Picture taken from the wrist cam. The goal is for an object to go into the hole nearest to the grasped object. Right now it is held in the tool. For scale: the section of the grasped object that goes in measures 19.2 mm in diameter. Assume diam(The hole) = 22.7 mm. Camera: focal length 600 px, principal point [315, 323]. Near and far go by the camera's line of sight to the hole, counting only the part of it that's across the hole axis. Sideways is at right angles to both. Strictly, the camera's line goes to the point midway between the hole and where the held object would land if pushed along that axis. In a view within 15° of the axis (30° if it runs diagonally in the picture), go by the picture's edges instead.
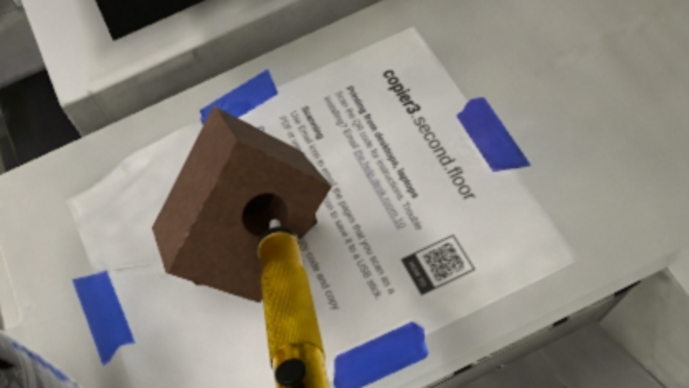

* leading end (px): [274, 223]
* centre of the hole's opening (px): [265, 215]
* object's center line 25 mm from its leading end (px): [279, 252]
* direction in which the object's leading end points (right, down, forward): [-0.14, -0.65, 0.75]
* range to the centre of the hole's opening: 29.0 cm
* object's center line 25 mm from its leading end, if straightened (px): [291, 249]
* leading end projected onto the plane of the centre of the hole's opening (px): [274, 222]
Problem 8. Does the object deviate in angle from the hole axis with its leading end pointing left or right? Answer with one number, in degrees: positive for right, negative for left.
+11.9
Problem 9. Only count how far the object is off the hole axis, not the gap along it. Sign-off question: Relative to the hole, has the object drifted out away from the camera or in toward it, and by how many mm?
Out away from the camera, 6.1 mm
